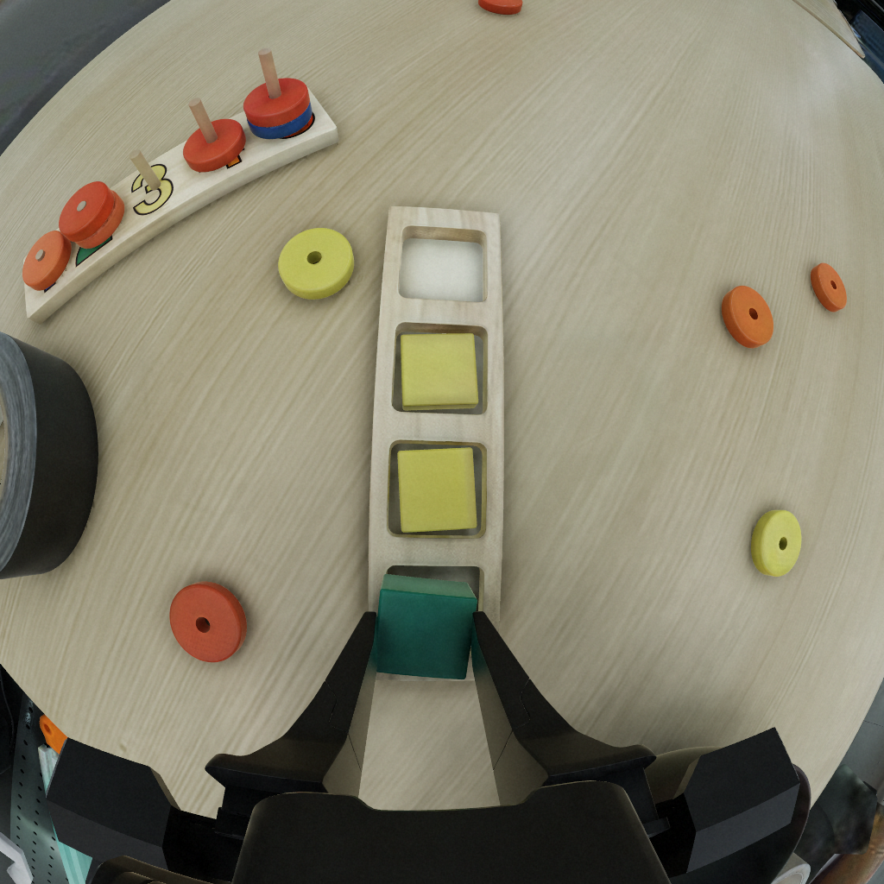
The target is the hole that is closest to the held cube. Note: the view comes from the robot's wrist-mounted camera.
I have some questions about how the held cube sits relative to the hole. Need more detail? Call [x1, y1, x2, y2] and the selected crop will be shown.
[290, 510, 550, 770]
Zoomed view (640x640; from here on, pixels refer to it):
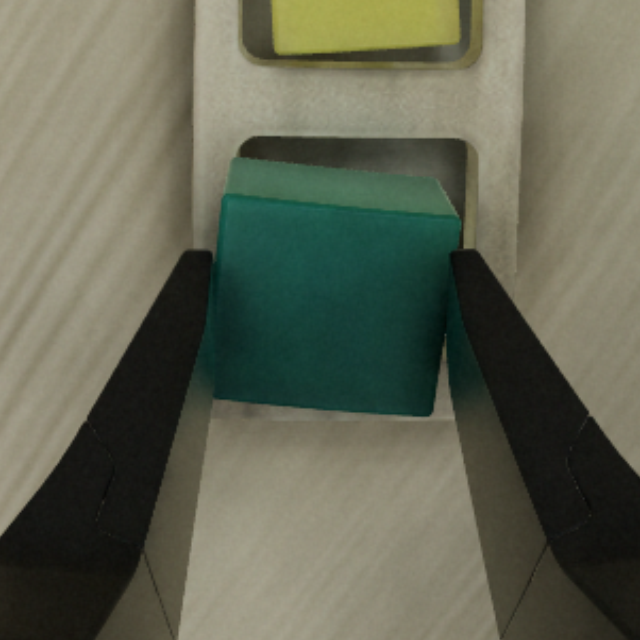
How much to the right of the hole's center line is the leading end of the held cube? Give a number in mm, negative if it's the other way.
-5.3
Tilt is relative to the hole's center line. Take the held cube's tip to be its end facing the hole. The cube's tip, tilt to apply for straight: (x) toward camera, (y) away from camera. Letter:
y
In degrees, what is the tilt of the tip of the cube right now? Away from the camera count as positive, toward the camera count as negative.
-3°
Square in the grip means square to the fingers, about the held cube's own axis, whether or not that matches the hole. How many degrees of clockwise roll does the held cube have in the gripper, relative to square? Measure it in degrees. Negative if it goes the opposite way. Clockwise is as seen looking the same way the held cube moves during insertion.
+6
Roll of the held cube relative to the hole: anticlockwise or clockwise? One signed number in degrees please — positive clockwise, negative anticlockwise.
+5
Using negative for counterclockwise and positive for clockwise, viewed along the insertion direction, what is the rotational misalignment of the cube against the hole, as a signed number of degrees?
+5°
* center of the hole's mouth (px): (355, 252)
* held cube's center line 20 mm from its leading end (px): (329, 302)
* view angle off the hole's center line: 15 deg
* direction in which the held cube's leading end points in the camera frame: [-0.08, 0.07, 0.99]
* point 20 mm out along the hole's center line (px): (363, 287)
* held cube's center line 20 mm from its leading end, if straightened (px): (327, 295)
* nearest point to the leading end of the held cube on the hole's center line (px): (356, 257)
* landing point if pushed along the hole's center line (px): (323, 255)
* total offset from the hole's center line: 5.3 mm
